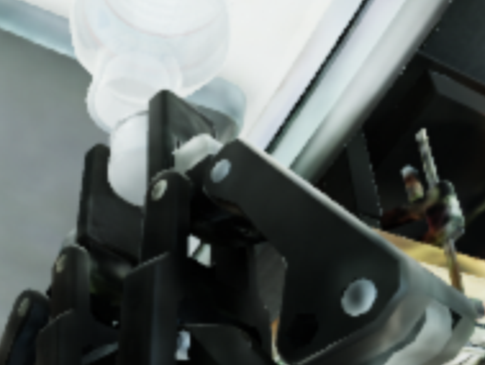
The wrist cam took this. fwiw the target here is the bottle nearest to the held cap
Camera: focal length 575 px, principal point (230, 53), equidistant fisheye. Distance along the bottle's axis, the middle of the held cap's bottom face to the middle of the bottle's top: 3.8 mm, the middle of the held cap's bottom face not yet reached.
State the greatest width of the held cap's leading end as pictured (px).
88
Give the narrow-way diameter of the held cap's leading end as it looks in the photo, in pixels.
67
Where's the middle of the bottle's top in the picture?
(129, 107)
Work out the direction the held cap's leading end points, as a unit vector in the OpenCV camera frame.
[-0.06, -0.52, 0.85]
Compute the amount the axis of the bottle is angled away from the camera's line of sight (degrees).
40
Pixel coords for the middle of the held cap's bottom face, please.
(153, 142)
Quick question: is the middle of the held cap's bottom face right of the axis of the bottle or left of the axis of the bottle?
right
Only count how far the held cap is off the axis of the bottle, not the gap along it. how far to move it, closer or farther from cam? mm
closer, 8.6 mm
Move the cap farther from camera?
No
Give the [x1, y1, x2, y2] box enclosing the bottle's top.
[94, 77, 165, 134]
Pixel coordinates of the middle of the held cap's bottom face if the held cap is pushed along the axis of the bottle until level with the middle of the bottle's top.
(155, 134)
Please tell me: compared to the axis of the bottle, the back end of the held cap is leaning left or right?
right
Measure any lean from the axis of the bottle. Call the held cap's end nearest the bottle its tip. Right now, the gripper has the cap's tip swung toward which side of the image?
Left
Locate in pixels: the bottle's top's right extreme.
(165, 115)
